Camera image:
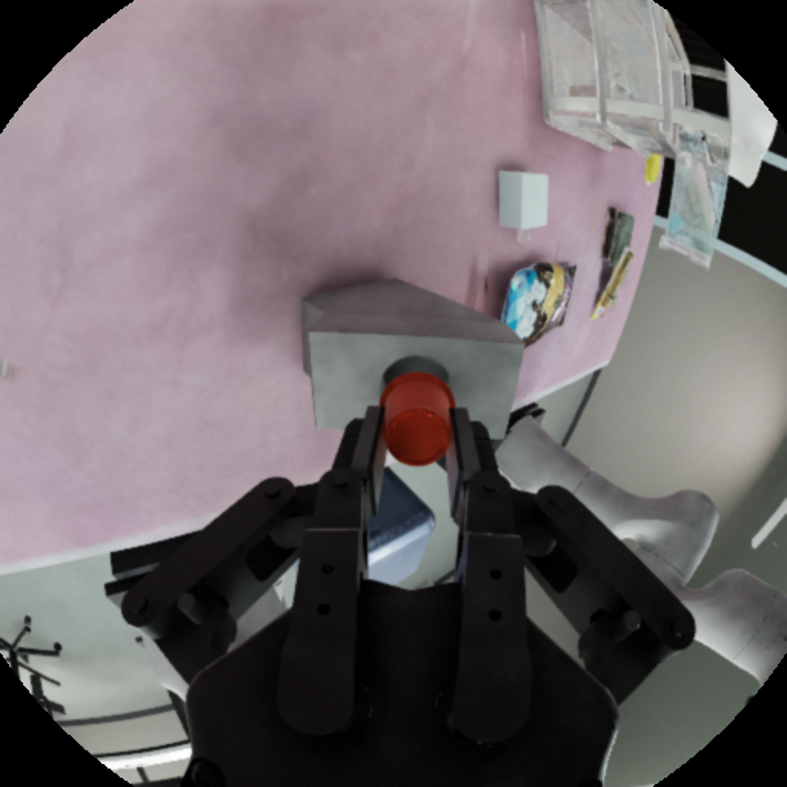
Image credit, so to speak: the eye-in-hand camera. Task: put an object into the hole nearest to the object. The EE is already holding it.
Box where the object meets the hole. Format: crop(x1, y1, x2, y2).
crop(340, 320, 520, 500)
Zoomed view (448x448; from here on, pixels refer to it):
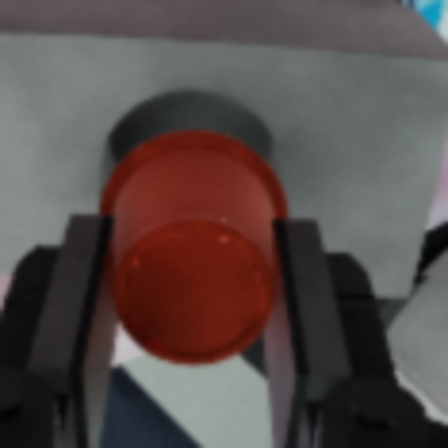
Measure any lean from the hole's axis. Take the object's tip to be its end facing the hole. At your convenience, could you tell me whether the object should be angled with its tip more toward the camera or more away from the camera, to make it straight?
Toward
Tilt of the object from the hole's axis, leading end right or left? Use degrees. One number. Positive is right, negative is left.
0
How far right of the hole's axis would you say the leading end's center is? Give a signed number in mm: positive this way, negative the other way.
0.5
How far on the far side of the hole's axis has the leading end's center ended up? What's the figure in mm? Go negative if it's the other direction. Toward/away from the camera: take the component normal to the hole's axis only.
0.3
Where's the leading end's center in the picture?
(193, 220)
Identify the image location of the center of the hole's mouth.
(190, 174)
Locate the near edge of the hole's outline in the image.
(190, 89)
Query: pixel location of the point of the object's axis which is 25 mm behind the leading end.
(193, 285)
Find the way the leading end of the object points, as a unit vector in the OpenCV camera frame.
[0.07, -0.31, 0.95]
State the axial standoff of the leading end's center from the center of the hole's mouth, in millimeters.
15.9 mm
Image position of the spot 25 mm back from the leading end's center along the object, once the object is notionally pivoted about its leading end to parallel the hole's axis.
(192, 312)
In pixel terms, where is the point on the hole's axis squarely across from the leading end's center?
(190, 219)
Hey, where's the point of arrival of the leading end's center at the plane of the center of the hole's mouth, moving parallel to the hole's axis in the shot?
(193, 176)
